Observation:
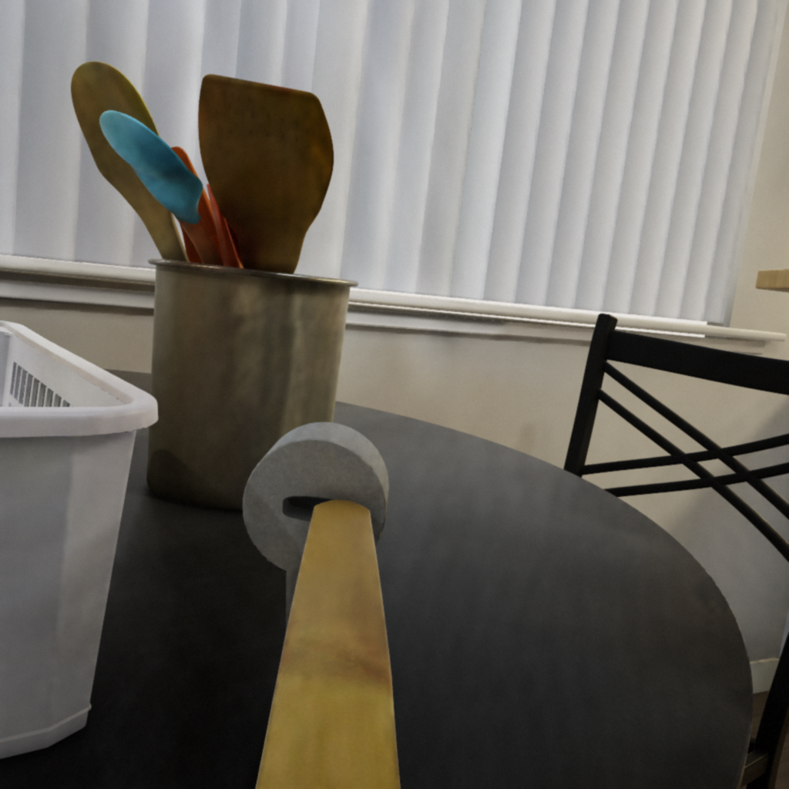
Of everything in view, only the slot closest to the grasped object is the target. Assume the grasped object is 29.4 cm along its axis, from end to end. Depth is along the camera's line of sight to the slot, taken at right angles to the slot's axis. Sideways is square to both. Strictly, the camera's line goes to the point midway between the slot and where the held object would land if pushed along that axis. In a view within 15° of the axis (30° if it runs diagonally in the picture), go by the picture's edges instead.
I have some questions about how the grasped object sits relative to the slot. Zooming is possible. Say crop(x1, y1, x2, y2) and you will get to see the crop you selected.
crop(270, 440, 450, 620)
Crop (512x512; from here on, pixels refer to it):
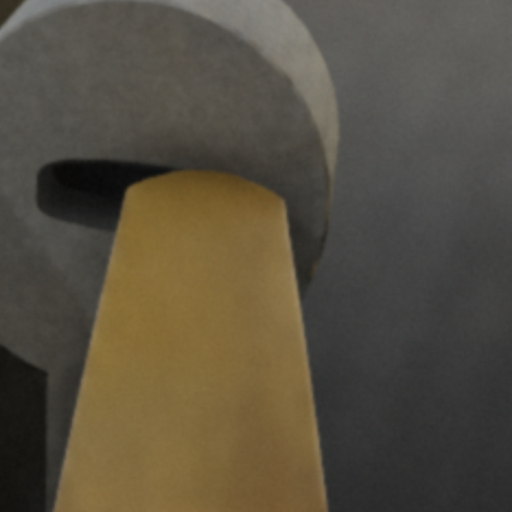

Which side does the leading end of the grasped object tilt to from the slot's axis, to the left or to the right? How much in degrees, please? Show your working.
Leading end at (204, 193)
50 mm back along its center line: (195, 335)
If it were straight, that would be at (161, 330)
The difference has a component of 34.0 px to the right
At about 9.63 px/mm, that's 34.0 / 9.63 = 3.5 mm
Its rear end leans asin(3.5 / 50) = 4° that way, so its leading end points to the left
Answer: Left, 4°

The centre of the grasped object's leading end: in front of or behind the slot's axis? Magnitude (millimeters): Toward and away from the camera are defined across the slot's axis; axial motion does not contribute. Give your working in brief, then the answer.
Leading end at (204, 193), slot at (125, 197)
Gap along the axis ≈ 1.9 mm
Pushed straight in, it lands at (206, 189)
Its miss has a component of 36.0 px toward the viewer
Scale that way ≈ 7.61 px/mm
Offset = 36.0 / 7.61 = 4.7 mm
Answer: In front, 4.7 mm

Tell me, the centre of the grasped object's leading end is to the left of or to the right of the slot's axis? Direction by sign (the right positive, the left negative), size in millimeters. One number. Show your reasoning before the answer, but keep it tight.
Leading end at (204, 193), slot at (125, 197)
Gap along the axis ≈ 1.9 mm
Pushed straight in, it lands at (206, 189)
Its miss has a component of 72.5 px to the right
Scale that way ≈ 7.87 px/mm
Offset = 72.5 / 7.87 = 9.2 mm
Answer: +9.2

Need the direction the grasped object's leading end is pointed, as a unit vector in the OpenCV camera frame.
[-0.05, -0.15, 0.99]
